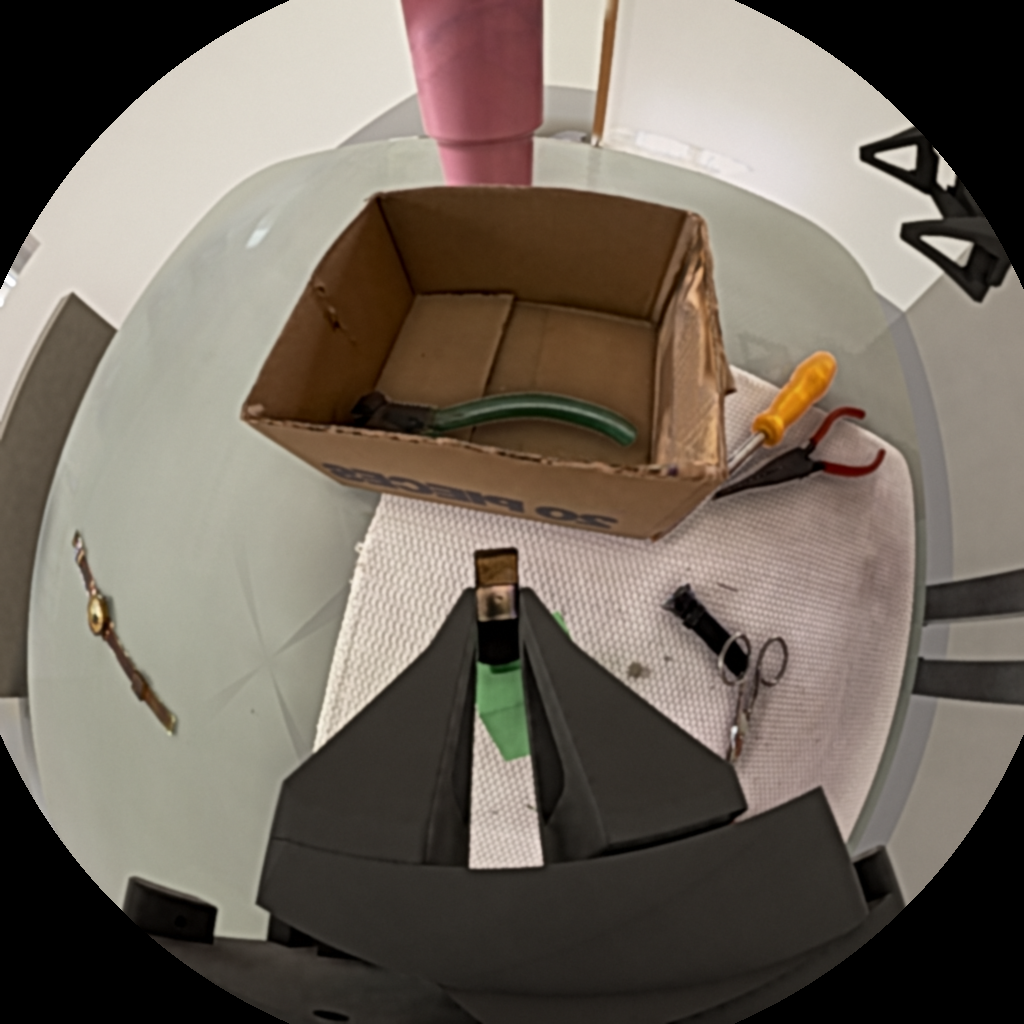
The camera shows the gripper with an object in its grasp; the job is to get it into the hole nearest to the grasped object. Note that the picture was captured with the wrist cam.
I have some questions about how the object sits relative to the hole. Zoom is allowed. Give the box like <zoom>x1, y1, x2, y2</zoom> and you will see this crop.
<zoom>380, 520, 600, 740</zoom>
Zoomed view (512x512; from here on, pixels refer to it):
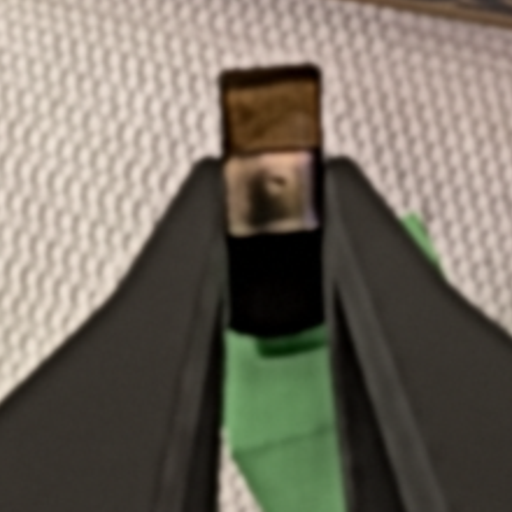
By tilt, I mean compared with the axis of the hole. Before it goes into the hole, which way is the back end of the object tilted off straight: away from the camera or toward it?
The back end is tilted 5° toward the camera.
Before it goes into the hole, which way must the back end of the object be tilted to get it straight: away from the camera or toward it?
The back end must be tilted 5° away from the camera.
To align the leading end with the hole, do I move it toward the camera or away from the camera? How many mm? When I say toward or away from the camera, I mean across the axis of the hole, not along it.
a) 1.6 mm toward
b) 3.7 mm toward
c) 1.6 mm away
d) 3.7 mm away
d
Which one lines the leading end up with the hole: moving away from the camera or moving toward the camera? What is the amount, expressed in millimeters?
away, 3.7 mm
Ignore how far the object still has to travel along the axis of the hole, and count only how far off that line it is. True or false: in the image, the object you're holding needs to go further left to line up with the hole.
False
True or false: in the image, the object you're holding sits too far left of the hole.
True
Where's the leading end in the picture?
(279,330)
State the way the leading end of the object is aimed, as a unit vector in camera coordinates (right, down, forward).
[0.01, 0.92, 0.39]
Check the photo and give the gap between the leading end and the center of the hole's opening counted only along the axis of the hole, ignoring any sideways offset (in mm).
5.9 mm
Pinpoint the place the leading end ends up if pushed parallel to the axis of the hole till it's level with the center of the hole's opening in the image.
(291,359)
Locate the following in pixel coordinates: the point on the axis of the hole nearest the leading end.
(318,297)
